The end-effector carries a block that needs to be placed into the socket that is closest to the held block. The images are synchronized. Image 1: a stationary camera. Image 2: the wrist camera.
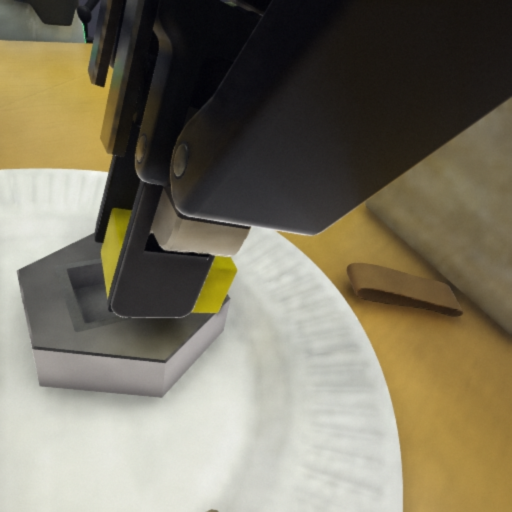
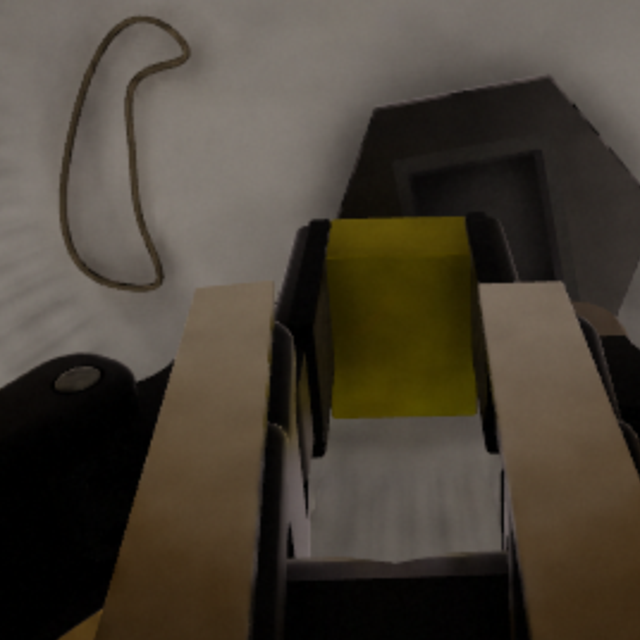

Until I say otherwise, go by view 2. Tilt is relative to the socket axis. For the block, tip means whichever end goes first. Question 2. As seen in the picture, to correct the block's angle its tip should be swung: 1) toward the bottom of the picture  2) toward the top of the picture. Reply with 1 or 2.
1
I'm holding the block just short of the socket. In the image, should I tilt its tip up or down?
Down
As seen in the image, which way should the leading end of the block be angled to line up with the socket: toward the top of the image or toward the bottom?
bottom
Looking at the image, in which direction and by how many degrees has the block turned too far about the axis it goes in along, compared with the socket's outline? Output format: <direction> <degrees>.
clockwise 9
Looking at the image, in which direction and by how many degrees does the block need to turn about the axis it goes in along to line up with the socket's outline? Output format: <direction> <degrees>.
counterclockwise 9
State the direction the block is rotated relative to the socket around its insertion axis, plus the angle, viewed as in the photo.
clockwise, 9°
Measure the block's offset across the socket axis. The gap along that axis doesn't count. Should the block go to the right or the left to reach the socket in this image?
The right
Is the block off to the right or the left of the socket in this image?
The left
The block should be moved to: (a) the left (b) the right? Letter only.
b
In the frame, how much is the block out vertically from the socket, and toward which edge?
7 mm, toward the bottom edge
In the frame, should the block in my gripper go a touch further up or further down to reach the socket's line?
up
